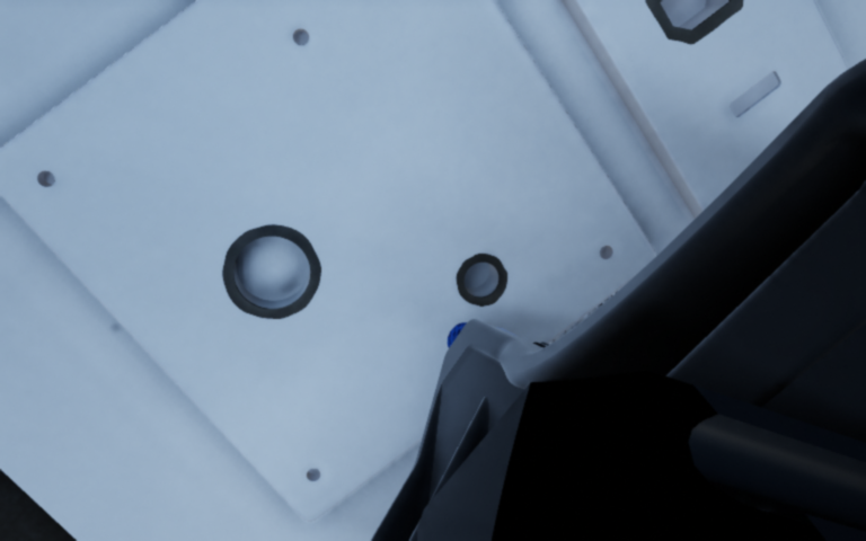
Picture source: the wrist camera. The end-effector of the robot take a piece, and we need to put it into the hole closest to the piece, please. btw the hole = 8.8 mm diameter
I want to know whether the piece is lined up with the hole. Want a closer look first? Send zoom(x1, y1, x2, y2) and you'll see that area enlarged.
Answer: zoom(380, 220, 600, 440)
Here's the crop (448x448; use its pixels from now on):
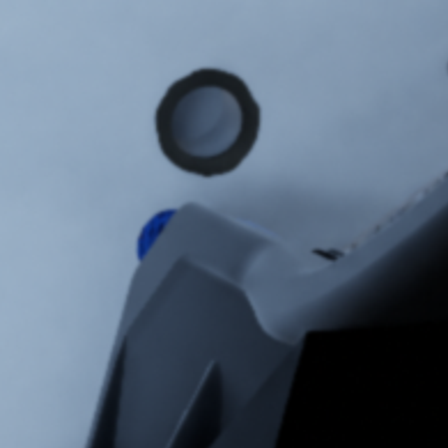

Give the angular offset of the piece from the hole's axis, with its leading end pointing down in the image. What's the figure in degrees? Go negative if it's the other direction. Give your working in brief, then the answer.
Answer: Leading end at [171, 245]
10 mm back along its center line: [196, 262]
If it were straight, that would be at [192, 274]
The difference has a component of 11.4 px up in the image
At about 9.16 px/mm, that's 11.4 / 9.16 = 1.2 mm
Its rear end leans asin(1.2 / 10) = 7° that way, so its leading end points down in the image
Final answer: 7

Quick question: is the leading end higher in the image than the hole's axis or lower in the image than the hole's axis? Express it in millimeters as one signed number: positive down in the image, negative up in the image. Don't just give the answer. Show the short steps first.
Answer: Leading end at [171, 245], hole at [207, 123]
Gap along the axis ≈ 13.0 mm
Pushed straight in, it lands at [147, 211]
Its miss has a component of 85.3 px down in the image
Scale that way ≈ 8.17 px/mm
Offset = 85.3 / 8.17 = 10.4 mm
Final answer: 10.4

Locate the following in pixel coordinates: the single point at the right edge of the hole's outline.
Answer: [244, 121]

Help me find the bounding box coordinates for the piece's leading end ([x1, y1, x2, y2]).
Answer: [135, 208, 207, 281]

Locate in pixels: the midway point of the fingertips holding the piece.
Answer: [232, 258]

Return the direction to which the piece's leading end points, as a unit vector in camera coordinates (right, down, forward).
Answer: [-0.22, -0.09, 0.97]

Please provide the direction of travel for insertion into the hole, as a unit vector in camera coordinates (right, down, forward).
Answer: [-0.18, -0.22, 0.96]

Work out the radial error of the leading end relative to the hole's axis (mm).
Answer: 12.7 mm
